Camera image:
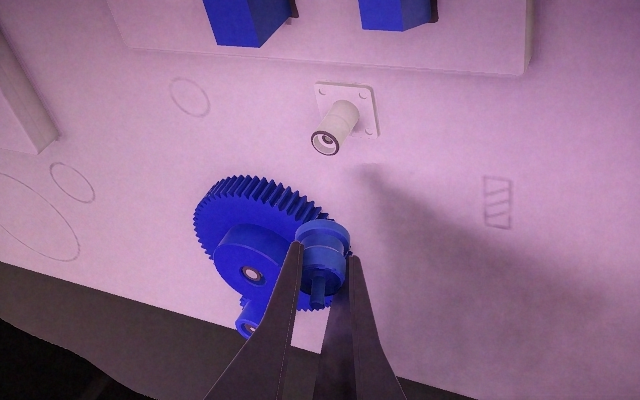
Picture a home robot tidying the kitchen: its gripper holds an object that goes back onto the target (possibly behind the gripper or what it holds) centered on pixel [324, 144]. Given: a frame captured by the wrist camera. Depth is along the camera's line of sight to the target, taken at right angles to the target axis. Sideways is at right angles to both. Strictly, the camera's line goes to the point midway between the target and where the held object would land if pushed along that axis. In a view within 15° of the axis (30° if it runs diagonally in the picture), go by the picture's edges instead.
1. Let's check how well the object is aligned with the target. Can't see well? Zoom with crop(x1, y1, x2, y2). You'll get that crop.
crop(190, 50, 470, 330)
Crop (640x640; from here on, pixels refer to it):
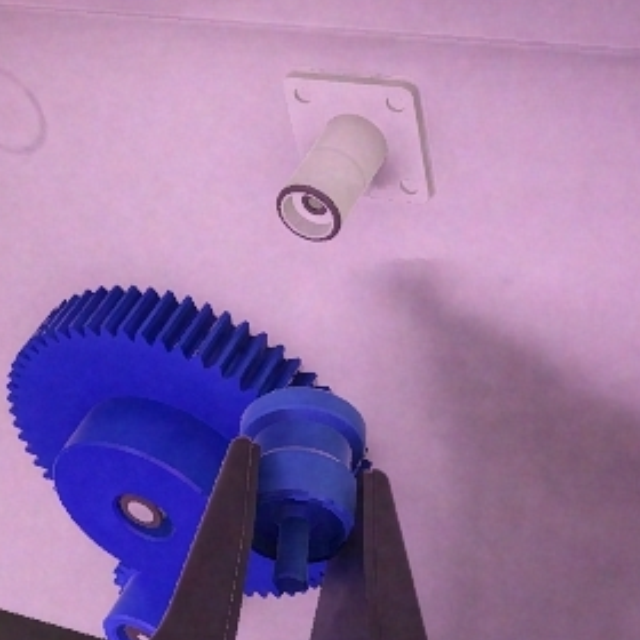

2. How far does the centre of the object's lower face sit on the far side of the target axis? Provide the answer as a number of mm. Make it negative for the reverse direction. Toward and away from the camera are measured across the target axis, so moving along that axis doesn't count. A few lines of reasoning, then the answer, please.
Leading end at [303, 426], target at [307, 215]
Gap along the axis ≈ 17.3 mm
Pushed straight on, it lands at [360, 328]
Its miss has a component of 67.4 px away from the camera
Scale that way ≈ 5.46 px/mm
Offset = 67.4 / 5.46 = 12.3 mm
=> 12.3

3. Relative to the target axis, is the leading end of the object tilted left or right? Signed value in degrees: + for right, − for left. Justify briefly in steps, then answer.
Leading end at [303, 426]
20 mm back along its center line: [291, 566]
If it were straight, that would be at [228, 555]
The difference has a component of 58.5 px right
At about 9.22 px/mm, that's 58.5 / 9.22 = 6.3 mm
Its rear end leans asin(6.3 / 20) = 18° that way, so its leading end points left
=> -18

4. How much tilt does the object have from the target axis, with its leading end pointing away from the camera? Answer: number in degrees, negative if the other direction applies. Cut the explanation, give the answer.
8

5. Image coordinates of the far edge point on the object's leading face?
[282, 462]

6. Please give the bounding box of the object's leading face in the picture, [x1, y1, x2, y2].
[241, 384, 366, 465]

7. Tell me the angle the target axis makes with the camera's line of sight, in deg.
47°
